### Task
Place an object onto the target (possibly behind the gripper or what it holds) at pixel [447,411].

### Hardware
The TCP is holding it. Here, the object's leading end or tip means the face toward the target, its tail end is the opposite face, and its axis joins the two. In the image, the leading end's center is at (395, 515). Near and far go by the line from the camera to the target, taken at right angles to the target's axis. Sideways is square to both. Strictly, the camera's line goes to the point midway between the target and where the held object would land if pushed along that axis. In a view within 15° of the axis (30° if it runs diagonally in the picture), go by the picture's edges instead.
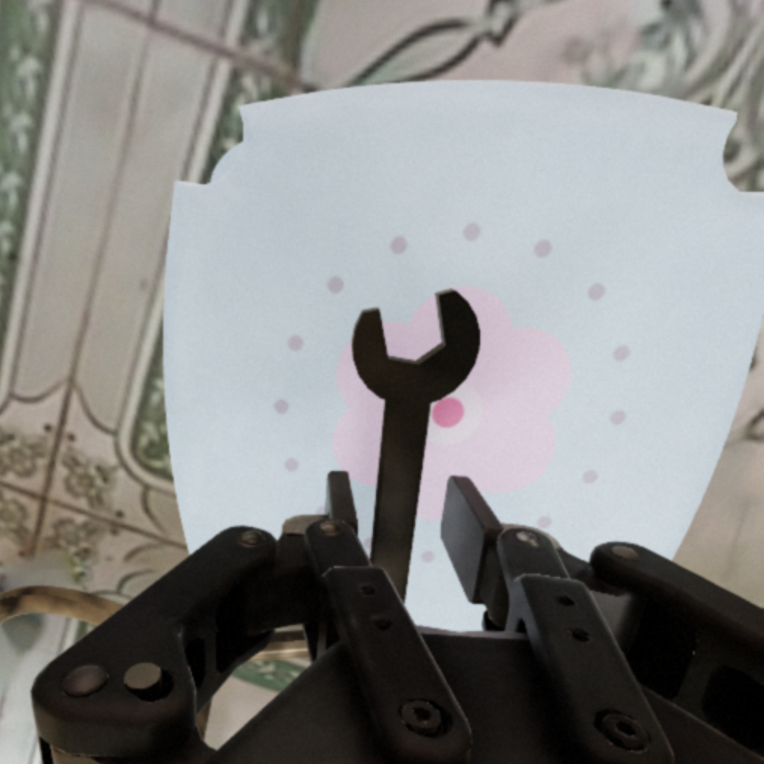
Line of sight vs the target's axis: 22°
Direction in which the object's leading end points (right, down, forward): [0.06, -0.40, 0.92]
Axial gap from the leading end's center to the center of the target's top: 36.5 mm
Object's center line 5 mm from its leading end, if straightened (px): (398, 522)
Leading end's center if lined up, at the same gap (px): (476, 446)
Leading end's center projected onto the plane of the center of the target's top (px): (381, 470)
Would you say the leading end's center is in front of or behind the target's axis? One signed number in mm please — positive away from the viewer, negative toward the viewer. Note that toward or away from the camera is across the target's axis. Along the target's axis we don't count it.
9.4
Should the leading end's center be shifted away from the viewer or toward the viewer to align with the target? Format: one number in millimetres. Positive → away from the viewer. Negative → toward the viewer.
-9.4
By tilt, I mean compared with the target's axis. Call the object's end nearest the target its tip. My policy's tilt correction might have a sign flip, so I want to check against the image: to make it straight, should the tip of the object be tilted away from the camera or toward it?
The tip should be tilted away from the camera.
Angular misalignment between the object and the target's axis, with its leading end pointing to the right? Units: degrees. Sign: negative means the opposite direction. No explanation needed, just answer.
1
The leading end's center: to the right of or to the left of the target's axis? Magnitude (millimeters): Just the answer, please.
Left, 31.3 mm
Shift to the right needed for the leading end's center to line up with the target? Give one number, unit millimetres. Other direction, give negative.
31.3
